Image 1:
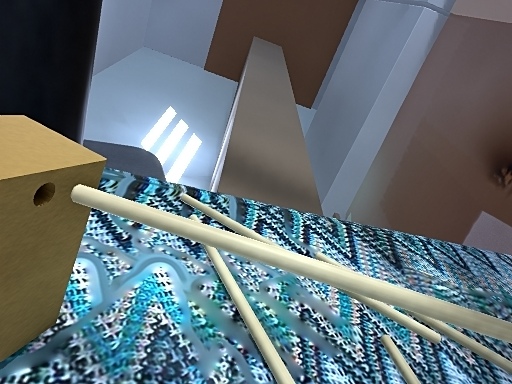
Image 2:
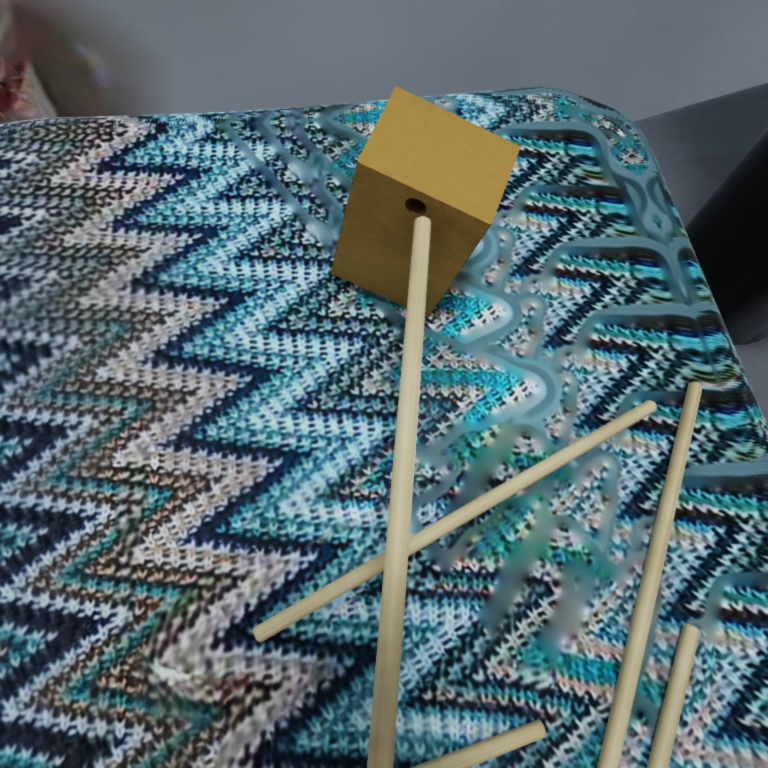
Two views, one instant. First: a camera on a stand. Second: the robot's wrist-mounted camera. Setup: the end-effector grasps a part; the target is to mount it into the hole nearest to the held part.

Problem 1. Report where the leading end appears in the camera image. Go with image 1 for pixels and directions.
(73, 192)
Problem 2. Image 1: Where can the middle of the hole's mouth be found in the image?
(44, 194)
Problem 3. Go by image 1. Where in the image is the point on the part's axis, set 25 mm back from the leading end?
(150, 216)
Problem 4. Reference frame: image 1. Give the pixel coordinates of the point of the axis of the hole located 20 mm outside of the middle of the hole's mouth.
(97, 223)
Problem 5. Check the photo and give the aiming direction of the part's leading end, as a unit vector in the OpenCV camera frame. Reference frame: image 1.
[-0.94, -0.32, -0.08]
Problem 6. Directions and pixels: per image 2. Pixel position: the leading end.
(423, 219)
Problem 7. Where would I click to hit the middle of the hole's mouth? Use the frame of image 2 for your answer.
(415, 206)
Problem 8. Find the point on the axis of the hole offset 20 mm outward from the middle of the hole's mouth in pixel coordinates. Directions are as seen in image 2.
(397, 248)
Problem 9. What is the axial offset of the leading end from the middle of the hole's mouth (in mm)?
6.5
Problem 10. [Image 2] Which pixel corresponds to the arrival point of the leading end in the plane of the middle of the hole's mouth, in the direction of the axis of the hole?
(428, 206)
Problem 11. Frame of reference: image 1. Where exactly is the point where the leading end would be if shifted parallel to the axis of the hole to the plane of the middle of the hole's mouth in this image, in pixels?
(57, 183)
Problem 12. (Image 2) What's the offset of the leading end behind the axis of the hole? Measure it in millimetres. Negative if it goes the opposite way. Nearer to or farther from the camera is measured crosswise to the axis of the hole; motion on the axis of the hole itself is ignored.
-3.2
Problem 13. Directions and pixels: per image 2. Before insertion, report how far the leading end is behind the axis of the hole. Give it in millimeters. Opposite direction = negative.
-3.2
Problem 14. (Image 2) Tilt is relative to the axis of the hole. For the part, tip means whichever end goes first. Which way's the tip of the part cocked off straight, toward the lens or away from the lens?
Away
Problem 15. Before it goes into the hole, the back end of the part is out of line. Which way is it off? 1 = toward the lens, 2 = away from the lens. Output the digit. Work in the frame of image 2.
1
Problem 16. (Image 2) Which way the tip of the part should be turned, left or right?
It should be turned to the right.
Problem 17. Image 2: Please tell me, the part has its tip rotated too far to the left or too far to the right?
Too far to the left.
